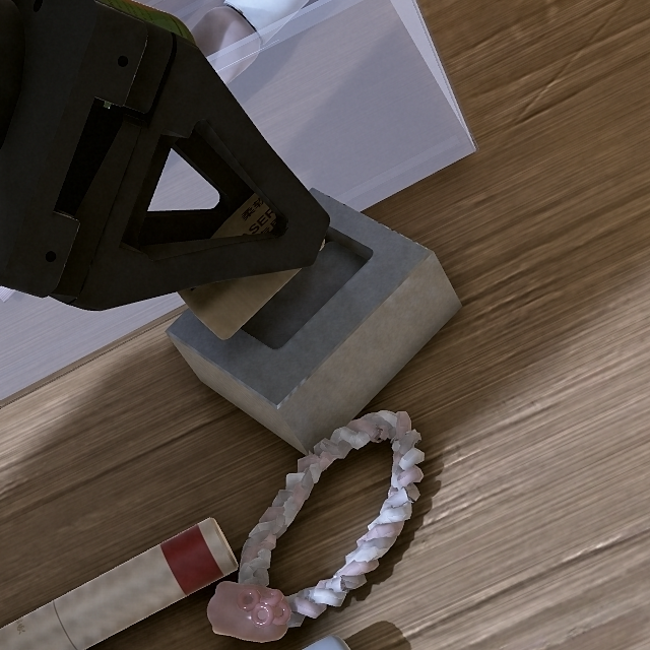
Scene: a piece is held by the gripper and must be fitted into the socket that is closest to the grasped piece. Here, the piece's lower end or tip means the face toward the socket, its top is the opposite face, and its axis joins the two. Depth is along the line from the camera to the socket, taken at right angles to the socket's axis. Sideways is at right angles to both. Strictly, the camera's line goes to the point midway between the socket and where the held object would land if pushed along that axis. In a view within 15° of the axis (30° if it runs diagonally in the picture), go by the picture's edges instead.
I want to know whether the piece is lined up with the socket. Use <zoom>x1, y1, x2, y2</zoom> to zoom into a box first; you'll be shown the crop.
<zoom>130, 140, 480, 490</zoom>
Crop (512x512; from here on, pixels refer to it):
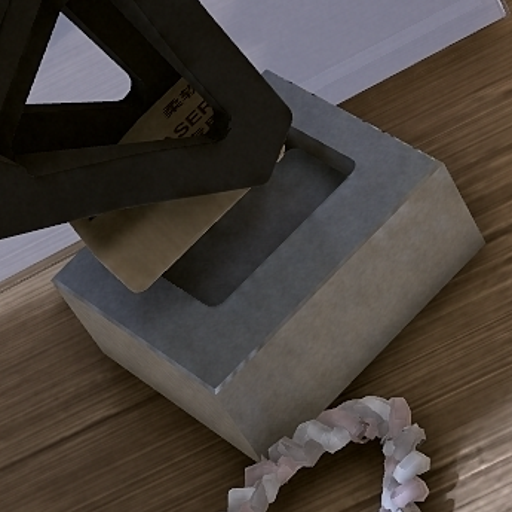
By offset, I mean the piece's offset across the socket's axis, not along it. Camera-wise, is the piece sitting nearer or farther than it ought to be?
nearer
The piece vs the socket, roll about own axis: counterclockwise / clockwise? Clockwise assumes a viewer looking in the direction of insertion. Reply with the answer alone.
Clockwise
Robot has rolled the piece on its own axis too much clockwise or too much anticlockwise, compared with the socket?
clockwise
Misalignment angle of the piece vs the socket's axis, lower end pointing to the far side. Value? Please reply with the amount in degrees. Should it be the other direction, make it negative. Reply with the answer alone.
-8
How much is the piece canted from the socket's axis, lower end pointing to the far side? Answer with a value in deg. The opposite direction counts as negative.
-8
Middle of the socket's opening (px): [246, 211]
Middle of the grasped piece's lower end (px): [192, 199]
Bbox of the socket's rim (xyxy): [133, 117, 360, 310]
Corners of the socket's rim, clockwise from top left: [133, 257], [276, 117], [360, 163], [214, 310]
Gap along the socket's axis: 12 mm
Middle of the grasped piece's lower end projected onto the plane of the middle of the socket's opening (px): [218, 239]
